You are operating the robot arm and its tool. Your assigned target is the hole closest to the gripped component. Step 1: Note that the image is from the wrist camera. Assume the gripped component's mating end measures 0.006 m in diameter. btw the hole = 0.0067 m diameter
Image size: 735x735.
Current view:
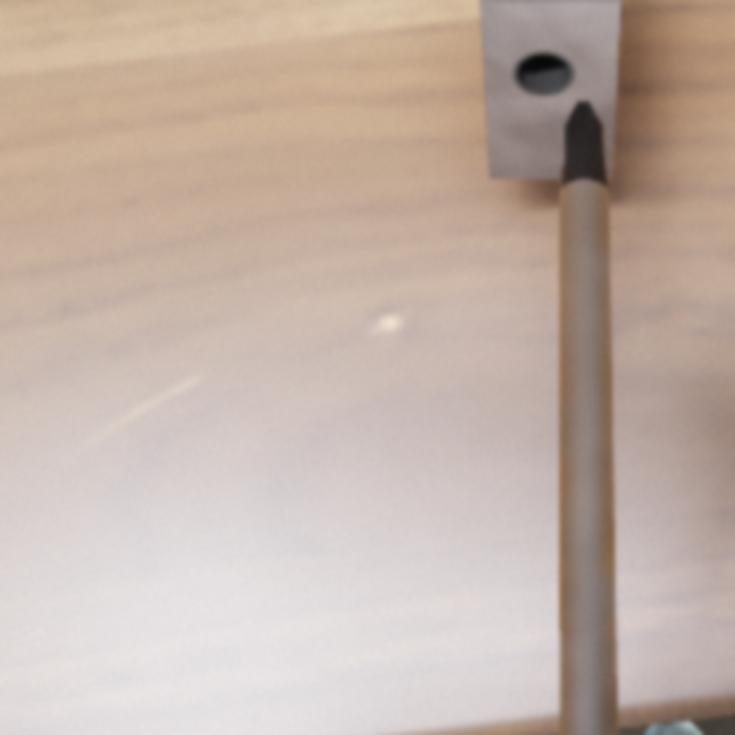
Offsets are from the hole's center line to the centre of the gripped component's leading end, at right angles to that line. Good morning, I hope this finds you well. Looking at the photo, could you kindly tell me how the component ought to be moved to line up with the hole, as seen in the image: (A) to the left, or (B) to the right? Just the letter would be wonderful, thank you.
A
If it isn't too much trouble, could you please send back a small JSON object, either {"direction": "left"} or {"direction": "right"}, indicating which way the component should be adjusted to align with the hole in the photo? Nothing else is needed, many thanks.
{"direction": "left"}
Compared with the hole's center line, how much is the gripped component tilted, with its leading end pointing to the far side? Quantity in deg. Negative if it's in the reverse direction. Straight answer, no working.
-1
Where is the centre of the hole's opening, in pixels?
[543, 74]
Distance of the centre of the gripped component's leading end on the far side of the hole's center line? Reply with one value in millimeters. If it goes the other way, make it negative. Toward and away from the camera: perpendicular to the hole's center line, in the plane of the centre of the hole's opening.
0
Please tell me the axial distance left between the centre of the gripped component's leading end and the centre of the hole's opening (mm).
5 mm
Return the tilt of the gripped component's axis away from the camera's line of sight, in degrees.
49°
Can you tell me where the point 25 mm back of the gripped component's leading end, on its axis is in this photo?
[584, 272]
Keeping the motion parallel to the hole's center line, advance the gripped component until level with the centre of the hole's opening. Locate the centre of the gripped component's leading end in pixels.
[582, 71]
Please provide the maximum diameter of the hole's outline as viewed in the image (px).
54 px
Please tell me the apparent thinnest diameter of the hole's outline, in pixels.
39 px
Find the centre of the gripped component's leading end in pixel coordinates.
[583, 104]
